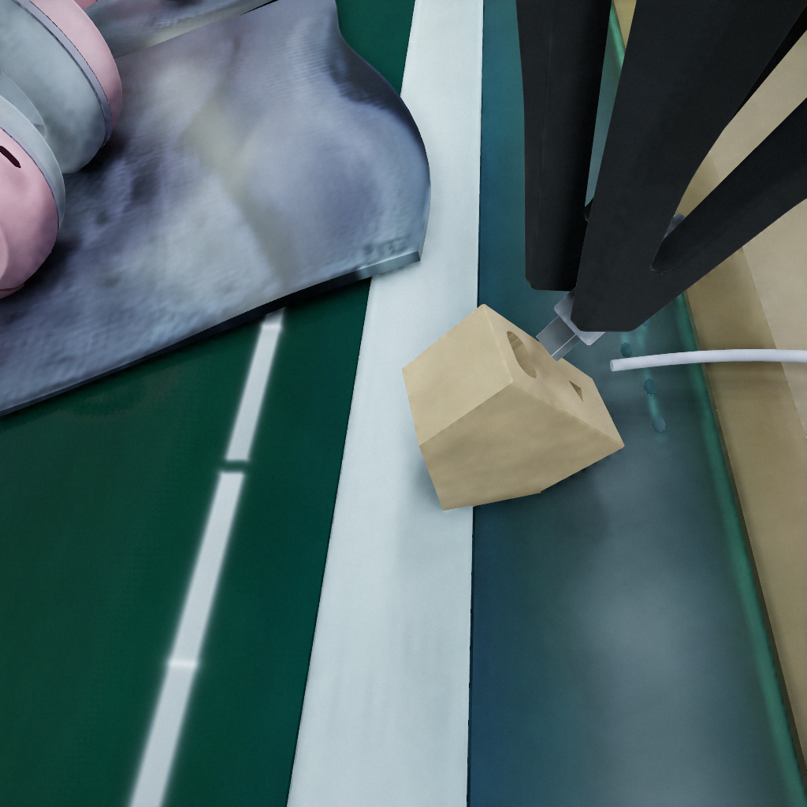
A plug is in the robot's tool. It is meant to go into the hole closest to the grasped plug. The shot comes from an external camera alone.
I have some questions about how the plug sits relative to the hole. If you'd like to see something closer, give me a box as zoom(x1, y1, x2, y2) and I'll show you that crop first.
zoom(470, 320, 600, 450)
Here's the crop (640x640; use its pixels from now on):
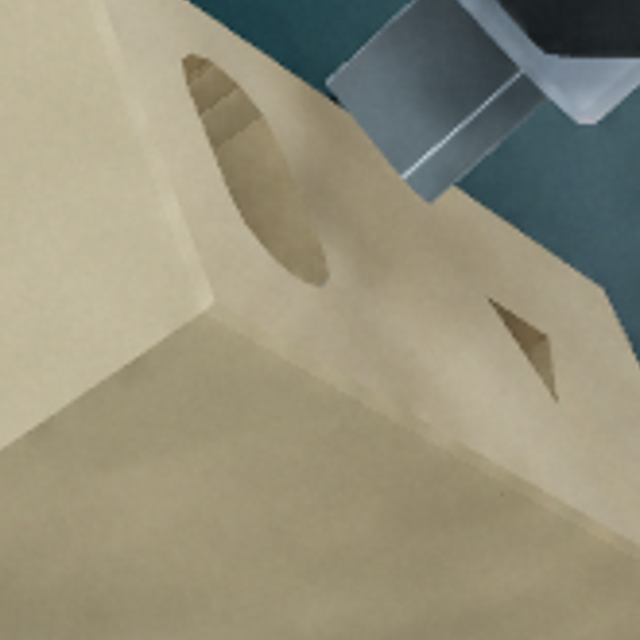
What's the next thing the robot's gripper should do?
Swing the plug's tail end 8 degrees down in the image and 9 degrees toward the camera, pivoting on its leading end. Shift the plug 2 mm up in the image and 2 mm away from the camera. Then guide it straight in.
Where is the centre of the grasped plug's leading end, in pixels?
(377, 142)
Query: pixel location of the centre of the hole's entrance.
(255, 168)
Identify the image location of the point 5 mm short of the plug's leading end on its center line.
(467, 59)
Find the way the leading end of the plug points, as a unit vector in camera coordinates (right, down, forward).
[-0.66, 0.66, 0.36]
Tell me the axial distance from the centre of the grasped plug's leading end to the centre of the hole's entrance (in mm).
6 mm
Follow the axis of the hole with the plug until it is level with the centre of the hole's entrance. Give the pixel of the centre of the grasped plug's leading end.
(270, 216)
